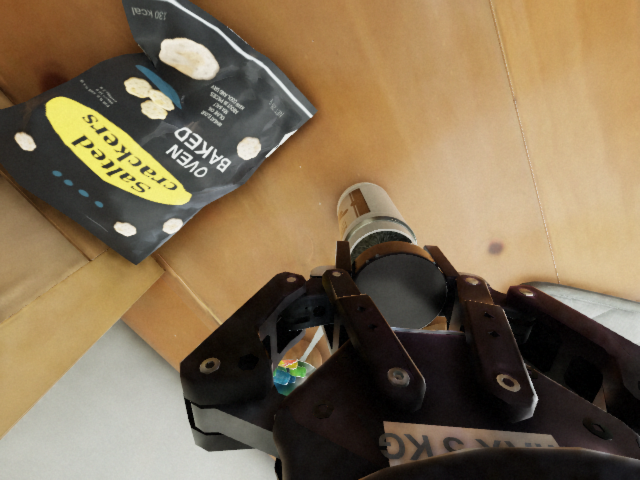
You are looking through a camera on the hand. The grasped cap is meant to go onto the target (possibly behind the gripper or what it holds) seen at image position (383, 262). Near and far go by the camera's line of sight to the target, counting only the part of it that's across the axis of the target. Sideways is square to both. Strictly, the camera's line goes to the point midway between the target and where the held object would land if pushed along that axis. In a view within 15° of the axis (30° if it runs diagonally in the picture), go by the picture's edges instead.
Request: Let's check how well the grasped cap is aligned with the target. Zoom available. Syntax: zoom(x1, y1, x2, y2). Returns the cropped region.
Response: zoom(310, 180, 470, 340)
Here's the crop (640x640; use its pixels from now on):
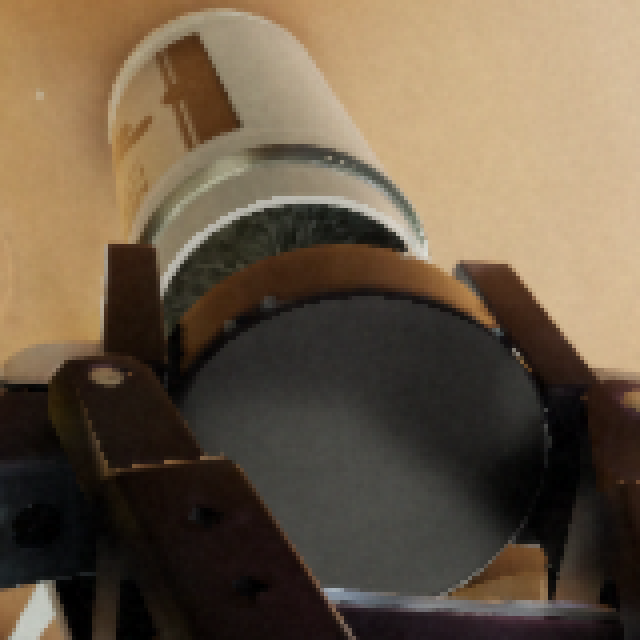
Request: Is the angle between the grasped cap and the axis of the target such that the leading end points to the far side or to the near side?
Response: far side
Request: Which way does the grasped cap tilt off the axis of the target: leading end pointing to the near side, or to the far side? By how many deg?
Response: 3.3 degrees to the far side
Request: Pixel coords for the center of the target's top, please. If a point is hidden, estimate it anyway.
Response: [294, 328]
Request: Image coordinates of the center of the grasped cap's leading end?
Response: [327, 410]
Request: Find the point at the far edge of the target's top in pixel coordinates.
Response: [336, 441]
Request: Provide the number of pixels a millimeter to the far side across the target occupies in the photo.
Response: 6.3
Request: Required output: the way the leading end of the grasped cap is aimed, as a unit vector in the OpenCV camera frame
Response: [0.04, -0.39, 0.92]
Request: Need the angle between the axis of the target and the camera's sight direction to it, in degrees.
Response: 32.2
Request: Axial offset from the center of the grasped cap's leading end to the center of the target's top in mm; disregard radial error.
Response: 19 mm
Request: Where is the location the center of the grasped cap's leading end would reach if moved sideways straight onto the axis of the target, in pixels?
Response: [323, 406]
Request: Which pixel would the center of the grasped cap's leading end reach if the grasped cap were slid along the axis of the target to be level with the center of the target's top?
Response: [298, 332]
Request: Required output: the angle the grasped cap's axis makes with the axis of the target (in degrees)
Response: 3.3
